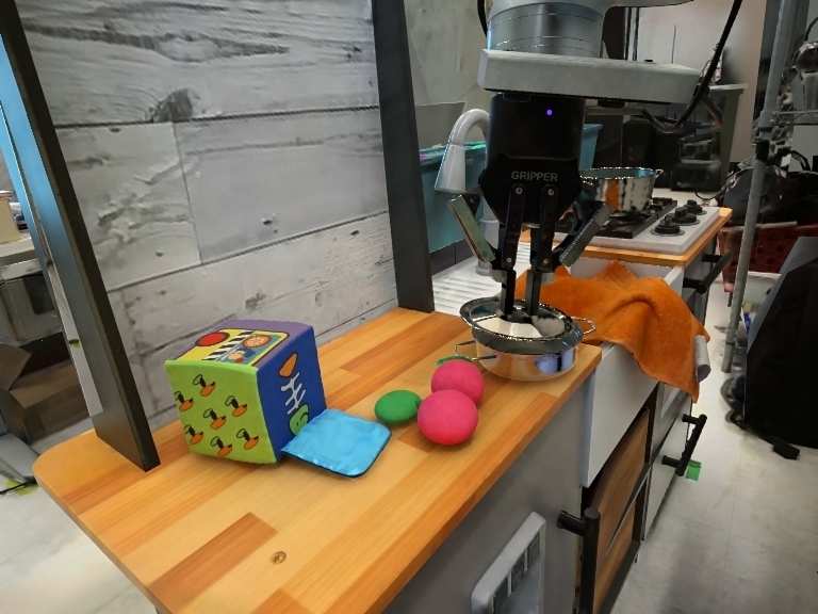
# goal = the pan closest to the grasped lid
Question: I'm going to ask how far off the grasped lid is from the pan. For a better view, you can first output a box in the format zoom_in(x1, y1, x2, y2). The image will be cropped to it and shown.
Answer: zoom_in(360, 180, 620, 440)
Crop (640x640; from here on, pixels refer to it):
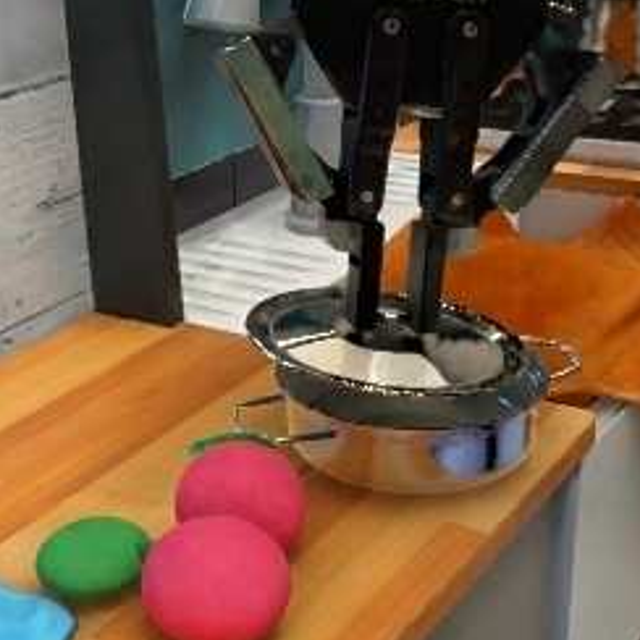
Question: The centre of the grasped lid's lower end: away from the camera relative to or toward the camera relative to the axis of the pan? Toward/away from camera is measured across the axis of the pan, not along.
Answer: toward
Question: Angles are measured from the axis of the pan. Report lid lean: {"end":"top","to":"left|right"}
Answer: {"end":"top","to":"right"}
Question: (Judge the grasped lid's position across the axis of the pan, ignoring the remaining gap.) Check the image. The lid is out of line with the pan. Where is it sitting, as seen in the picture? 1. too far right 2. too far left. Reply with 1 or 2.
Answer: 2
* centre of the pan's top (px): (409, 369)
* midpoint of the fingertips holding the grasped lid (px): (390, 327)
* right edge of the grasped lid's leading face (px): (526, 360)
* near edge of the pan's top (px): (410, 429)
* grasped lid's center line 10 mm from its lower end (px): (387, 316)
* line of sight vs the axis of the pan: 66°
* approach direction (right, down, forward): [0.07, 0.93, 0.36]
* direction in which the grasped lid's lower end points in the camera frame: [-0.06, 0.93, 0.36]
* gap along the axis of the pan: 17.9 mm
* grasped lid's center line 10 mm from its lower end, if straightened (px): (384, 316)
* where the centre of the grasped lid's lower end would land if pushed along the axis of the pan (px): (383, 388)
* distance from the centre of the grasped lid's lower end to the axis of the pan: 19.6 mm
